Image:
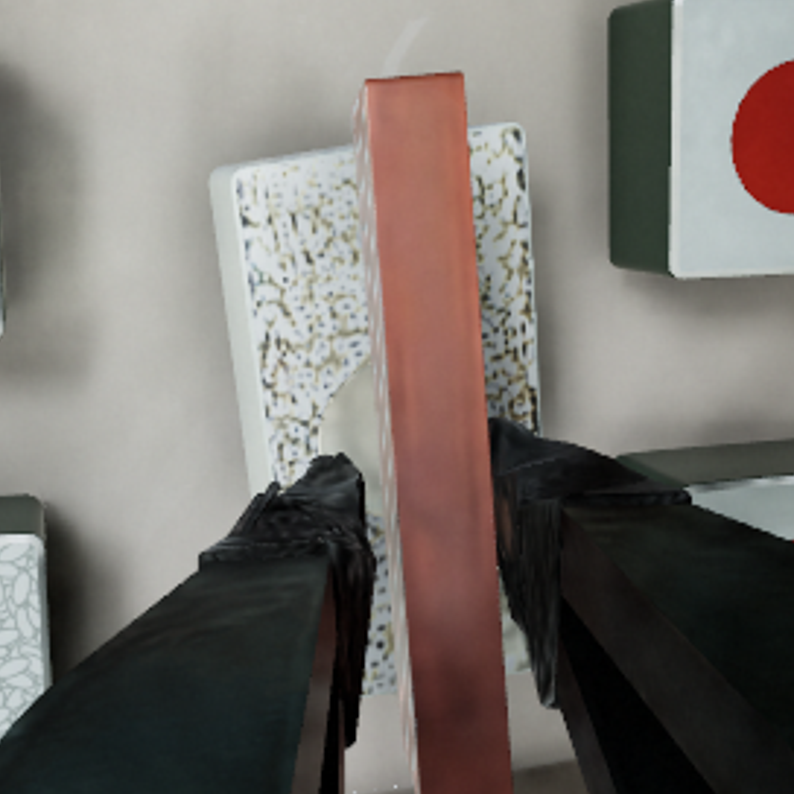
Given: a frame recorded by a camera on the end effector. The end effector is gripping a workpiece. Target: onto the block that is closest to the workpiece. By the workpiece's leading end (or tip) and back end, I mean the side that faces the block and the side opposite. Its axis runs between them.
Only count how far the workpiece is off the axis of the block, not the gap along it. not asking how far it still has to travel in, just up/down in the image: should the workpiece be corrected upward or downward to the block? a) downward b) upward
a
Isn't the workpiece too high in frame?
Yes
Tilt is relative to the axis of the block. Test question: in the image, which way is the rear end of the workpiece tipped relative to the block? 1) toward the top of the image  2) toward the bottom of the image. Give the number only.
1
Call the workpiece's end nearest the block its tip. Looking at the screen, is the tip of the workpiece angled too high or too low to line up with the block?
Too low
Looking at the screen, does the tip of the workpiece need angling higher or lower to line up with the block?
Higher
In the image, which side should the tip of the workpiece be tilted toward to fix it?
Left
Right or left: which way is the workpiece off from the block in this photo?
It's off to the left.
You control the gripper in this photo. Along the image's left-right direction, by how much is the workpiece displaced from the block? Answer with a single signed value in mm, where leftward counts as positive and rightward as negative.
+1.5 mm
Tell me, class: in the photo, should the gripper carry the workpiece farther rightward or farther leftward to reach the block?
It should carry it farther rightward.
